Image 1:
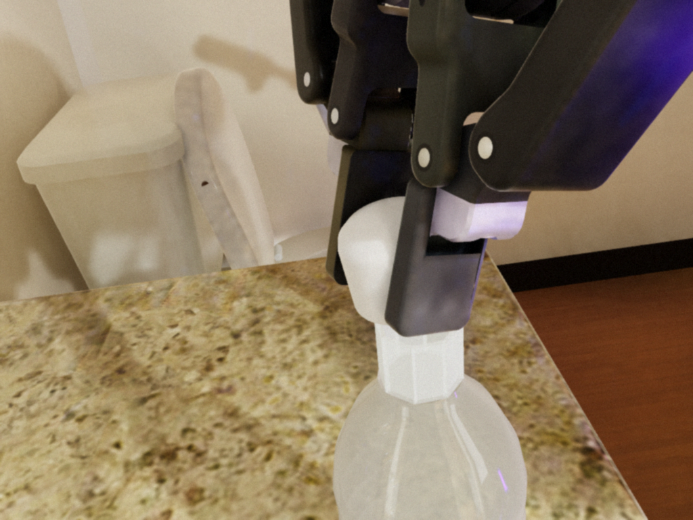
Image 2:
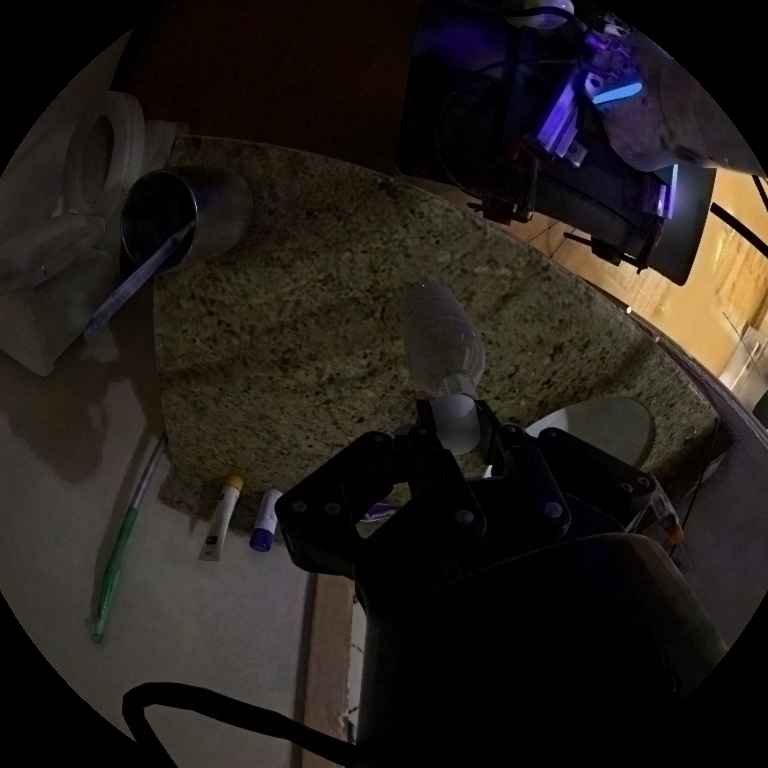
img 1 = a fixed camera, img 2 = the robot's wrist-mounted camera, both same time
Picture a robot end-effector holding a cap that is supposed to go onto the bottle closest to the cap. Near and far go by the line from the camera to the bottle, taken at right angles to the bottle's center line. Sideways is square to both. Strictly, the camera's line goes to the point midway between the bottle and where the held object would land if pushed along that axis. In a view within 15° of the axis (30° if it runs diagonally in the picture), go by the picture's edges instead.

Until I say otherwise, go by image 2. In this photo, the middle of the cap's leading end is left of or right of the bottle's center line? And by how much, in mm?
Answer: 6.6 mm left

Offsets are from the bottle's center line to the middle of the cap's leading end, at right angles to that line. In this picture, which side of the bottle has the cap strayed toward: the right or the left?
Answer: It has strayed toward the left.

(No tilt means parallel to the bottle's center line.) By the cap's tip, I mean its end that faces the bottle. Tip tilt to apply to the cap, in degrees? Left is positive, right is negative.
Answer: +4°

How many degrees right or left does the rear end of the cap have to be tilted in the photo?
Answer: 4° right.

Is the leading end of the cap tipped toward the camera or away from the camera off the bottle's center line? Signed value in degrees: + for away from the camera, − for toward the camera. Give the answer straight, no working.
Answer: -8

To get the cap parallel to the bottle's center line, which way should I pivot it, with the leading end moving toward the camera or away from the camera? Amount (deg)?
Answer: 8° away

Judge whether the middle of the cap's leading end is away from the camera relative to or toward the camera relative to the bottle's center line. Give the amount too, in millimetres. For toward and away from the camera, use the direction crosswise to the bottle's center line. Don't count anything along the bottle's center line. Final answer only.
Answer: 3.8 mm toward

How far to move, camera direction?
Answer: 3.8 mm away from the camera.

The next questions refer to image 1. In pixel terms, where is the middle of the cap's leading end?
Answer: (405,290)

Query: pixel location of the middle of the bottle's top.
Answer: (417,321)

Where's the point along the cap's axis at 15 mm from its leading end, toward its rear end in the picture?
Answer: (393,244)

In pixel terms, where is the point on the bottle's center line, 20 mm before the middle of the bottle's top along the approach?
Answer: (414,255)

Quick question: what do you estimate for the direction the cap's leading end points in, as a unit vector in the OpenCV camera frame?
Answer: [0.25, 0.81, 0.54]

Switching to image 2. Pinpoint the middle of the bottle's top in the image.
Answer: (461,406)

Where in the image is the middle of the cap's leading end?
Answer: (451,410)

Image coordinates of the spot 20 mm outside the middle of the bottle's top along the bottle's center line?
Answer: (468,430)

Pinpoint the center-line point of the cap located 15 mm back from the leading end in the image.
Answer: (454,432)

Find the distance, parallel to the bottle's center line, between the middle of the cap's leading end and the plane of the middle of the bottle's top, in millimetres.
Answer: 5.1 mm

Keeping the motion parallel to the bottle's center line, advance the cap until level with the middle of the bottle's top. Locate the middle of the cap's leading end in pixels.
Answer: (449,405)

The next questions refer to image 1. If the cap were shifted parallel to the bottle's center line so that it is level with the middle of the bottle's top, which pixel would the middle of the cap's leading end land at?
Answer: (406,306)

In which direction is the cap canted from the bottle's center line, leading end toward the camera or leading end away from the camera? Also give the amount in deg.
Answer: 4° away

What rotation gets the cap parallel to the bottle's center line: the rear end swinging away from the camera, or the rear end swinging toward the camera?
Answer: Away
